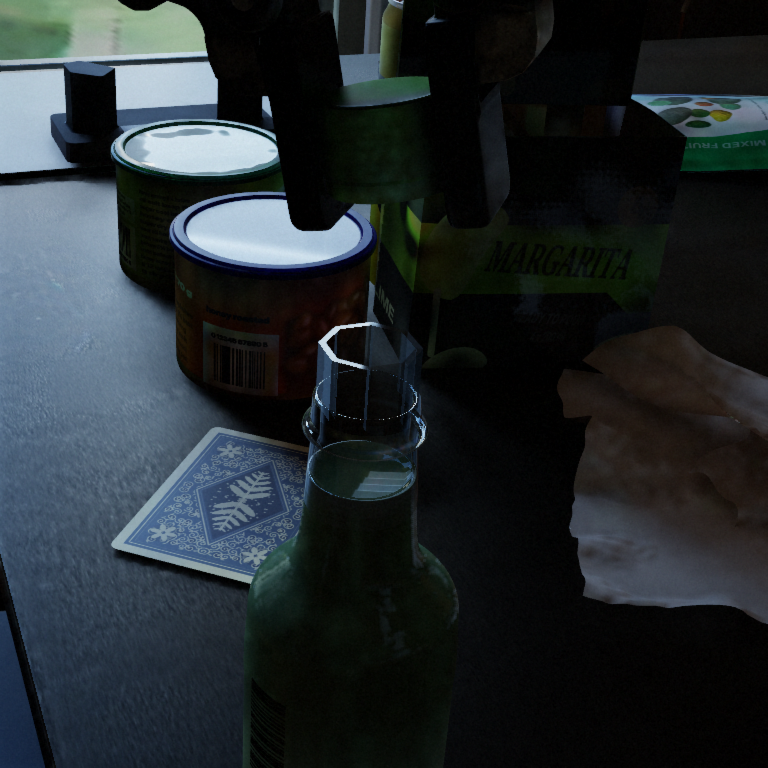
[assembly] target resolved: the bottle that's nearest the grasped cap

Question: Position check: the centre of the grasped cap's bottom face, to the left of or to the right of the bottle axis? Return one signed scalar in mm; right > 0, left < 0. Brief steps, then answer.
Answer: Leading end at x=394, y=184, bottle at x=370, y=345
Gap along the axis ≈ 31.2 mm
Pushed straight on, it lands at x=384, y=330
Its miss has a component of 12.5 px right
Scale that way ≈ 5.02 px/mm
Offset = 12.5 / 5.02 = 2.5 mm
Answer: +2.5
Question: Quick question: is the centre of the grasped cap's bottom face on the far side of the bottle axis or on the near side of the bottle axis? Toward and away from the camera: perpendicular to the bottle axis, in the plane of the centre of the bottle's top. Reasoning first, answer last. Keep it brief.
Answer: Leading end at x=394, y=184, bottle at x=370, y=345
Gap along the axis ≈ 31.2 mm
Pushed straight on, it lands at x=384, y=330
Its miss has a component of 15.4 px to the far side
Scale that way ≈ 2.29 px/mm
Offset = 15.4 / 2.29 = 6.7 mm
Answer: far side
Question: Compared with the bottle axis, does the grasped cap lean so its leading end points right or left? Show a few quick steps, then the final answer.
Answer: Leading end at x=394, y=184
10 mm back along its center line: x=388, y=132
If it were straight, that would be at x=398, y=133
The difference has a component of 9.9 px left
At about 5.37 px/mm, that's 9.9 / 5.37 = 1.8 mm
Its tail end leans asin(1.8 / 10) = 10° that way, so its leading end points right
Answer: right
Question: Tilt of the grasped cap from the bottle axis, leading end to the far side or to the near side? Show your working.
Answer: Leading end at x=394, y=184
10 mm back along its center line: x=388, y=132
If it were straight, that would be at x=398, y=133
The difference has a component of 1.5 px to the far side
At about 1.7 px/mm, that's 1.5 / 1.7 = 0.9 mm
Its tail end leans asin(0.9 / 10) = 5° that way, so its leading end points to the near side
Answer: near side
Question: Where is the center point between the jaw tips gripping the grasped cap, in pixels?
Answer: x=401, y=212
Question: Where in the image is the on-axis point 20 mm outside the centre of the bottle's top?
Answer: x=377, y=252
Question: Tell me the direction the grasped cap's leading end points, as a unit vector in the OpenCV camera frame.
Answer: [0.12, 0.91, 0.40]
